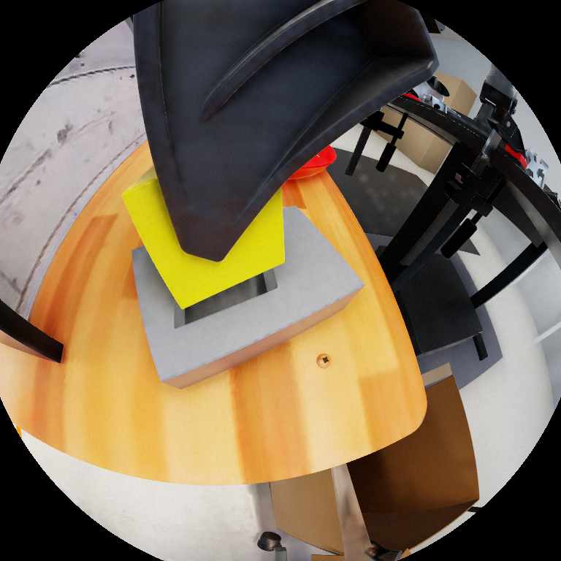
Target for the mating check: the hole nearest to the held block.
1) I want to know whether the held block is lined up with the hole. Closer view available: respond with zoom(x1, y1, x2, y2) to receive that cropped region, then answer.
zoom(130, 160, 330, 360)
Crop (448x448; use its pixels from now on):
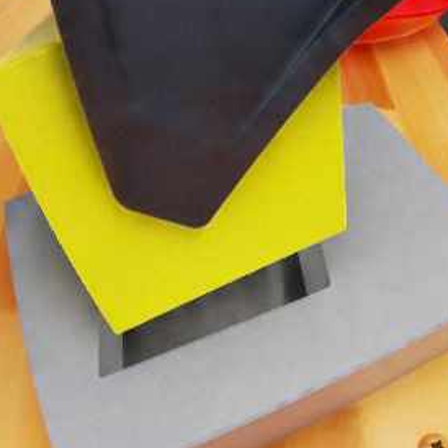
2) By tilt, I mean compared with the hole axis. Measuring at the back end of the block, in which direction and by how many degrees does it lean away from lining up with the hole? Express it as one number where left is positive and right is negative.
+12°
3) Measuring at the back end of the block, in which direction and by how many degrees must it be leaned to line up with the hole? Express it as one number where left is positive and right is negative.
-12°
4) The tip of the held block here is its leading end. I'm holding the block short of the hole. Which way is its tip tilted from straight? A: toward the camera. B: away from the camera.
A
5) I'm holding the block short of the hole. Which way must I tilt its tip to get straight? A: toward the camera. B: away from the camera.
B
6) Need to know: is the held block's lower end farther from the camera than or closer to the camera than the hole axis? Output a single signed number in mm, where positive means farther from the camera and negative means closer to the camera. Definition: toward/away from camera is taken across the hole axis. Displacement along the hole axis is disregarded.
1
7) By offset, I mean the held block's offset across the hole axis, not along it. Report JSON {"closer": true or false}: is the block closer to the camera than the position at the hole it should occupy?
{"closer": false}
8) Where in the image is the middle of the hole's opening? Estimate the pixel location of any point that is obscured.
(212, 249)
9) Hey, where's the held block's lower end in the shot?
(230, 220)
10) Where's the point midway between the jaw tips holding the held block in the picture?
(136, 164)
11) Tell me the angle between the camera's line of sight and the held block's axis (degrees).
52°
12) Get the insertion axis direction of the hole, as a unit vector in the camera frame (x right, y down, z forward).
[-0.19, 0.56, 0.81]
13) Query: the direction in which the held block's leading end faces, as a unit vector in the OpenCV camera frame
[0.05, 0.69, 0.73]
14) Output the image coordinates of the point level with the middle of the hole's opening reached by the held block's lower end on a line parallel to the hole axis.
(230, 243)
